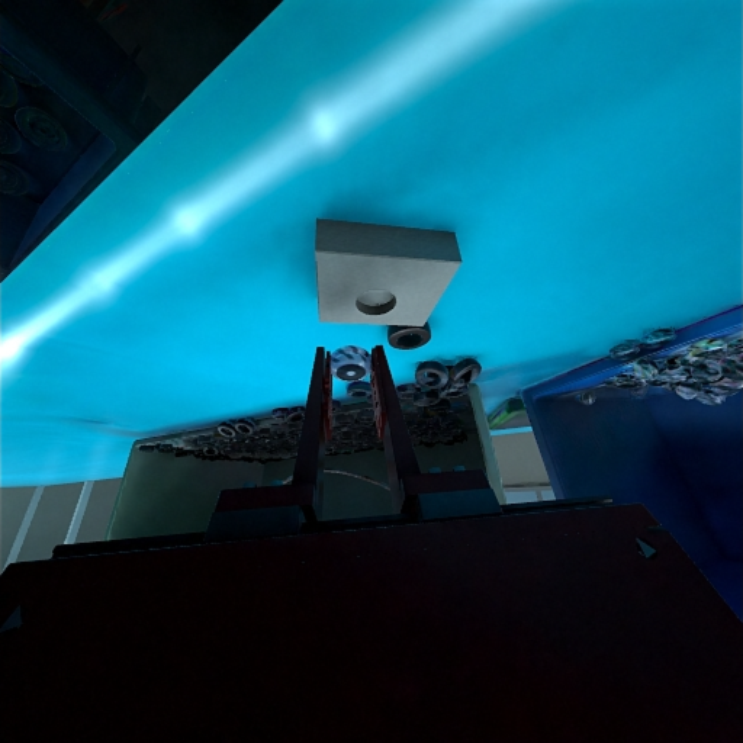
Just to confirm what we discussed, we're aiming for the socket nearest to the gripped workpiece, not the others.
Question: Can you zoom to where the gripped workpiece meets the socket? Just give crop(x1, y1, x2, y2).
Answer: crop(270, 230, 420, 380)
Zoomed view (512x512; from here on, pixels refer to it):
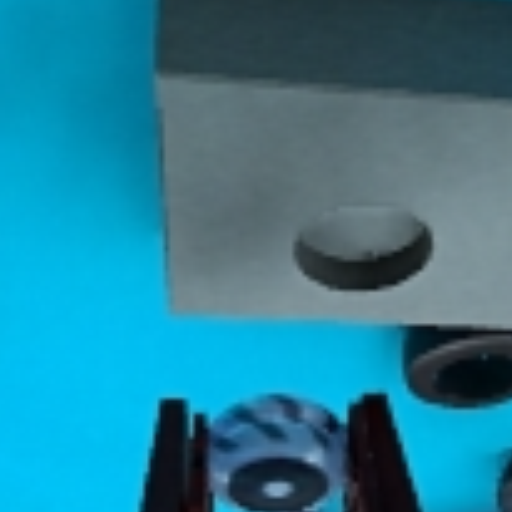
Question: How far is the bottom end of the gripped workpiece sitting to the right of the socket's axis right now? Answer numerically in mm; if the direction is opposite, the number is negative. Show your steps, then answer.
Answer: Leading end at (275, 427), socket at (363, 251)
Gap along the axis ≈ 31.4 mm
Pushed straight in, it lands at (270, 266)
Its miss has a component of 93.9 px to the left
Scale that way ≈ 5.82 px/mm
Offset = 93.9 / 5.82 = 16.1 mm
So: -16.1
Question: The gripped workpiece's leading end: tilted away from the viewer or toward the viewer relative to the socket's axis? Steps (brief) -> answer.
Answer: If it were straight, the gripped workpiece would be seen about 64° from end-on
It's seen about 52° from end-on
Its tail end leans 64 - 52 = 12° toward the viewer, so its leading end points away from the viewer
So: Away
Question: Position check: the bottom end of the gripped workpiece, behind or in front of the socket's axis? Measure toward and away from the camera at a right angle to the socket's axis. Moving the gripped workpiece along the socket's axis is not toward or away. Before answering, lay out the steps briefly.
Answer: Leading end at (275, 427), socket at (363, 251)
Gap along the axis ≈ 31.4 mm
Pushed straight in, it lands at (270, 266)
Its miss has a component of 11.1 px away from the viewer
Scale that way ≈ 3.56 px/mm
Offset = 11.1 / 3.56 = 3.1 mm
So: Behind
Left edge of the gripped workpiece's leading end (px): (212, 432)
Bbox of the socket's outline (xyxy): [293, 204, 433, 291]
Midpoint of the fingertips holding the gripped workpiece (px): (276, 452)
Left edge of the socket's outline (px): (293, 254)
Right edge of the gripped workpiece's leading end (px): (337, 423)
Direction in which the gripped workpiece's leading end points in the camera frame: [-0.08, -0.82, 0.56]
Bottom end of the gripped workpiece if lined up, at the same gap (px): (376, 414)
